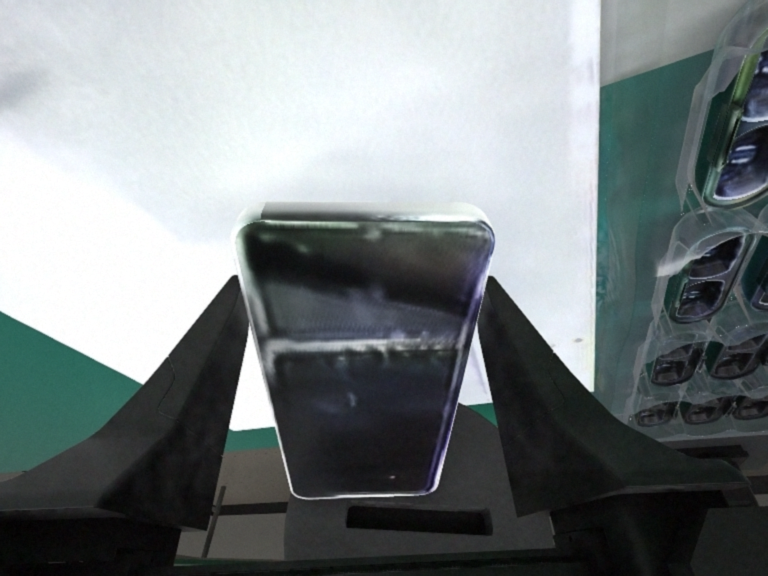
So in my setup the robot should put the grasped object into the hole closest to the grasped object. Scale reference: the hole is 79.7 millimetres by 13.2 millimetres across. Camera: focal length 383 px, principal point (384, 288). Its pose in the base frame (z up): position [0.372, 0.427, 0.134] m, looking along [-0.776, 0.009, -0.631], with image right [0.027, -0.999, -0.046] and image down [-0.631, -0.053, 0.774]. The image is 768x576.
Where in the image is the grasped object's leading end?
(365, 487)
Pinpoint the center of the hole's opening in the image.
(418, 517)
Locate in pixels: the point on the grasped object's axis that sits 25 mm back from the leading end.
(365, 463)
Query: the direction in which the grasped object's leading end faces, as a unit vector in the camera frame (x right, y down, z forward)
[-0.03, 0.80, 0.60]
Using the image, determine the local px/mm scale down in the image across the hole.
2.1
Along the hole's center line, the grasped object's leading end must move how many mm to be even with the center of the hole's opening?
Can't tell exactly from nearly end-on: probably 0 to 20 mm. A look from the side would help.
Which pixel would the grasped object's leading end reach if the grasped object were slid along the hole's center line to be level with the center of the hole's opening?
(365, 489)
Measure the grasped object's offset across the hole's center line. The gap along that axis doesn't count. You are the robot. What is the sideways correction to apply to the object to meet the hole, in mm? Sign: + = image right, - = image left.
+29.4 mm
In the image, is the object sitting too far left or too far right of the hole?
Left
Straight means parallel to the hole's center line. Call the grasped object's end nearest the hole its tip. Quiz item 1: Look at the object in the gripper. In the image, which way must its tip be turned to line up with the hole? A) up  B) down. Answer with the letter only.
A
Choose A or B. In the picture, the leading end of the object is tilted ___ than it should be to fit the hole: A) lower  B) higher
A
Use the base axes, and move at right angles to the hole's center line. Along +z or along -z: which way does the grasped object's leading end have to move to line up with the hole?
+z
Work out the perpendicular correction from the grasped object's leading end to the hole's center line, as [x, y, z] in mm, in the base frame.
[0.0, -30.0, 12.4]
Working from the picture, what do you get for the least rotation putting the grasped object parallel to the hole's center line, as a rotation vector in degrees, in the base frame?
[0, -14, 0]
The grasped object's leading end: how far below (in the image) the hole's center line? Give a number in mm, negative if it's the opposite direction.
-13.7
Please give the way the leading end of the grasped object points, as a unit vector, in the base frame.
[-0.97, -0.01, 0.24]
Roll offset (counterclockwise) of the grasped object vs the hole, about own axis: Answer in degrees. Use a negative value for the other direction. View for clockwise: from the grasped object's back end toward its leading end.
+5
